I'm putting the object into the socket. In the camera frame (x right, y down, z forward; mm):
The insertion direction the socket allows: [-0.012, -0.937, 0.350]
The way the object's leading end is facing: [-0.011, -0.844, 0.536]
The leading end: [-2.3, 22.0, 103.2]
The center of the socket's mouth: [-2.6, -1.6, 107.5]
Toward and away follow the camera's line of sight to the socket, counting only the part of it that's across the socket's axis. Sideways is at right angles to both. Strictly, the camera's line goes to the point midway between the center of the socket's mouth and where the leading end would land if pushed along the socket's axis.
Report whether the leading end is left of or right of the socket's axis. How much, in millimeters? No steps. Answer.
right, 0.1 mm
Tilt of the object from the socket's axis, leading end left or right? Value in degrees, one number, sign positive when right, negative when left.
0
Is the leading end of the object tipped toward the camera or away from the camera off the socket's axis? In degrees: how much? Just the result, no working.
away, 12 degrees
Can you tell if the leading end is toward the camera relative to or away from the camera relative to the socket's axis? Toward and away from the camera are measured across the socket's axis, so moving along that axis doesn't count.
away
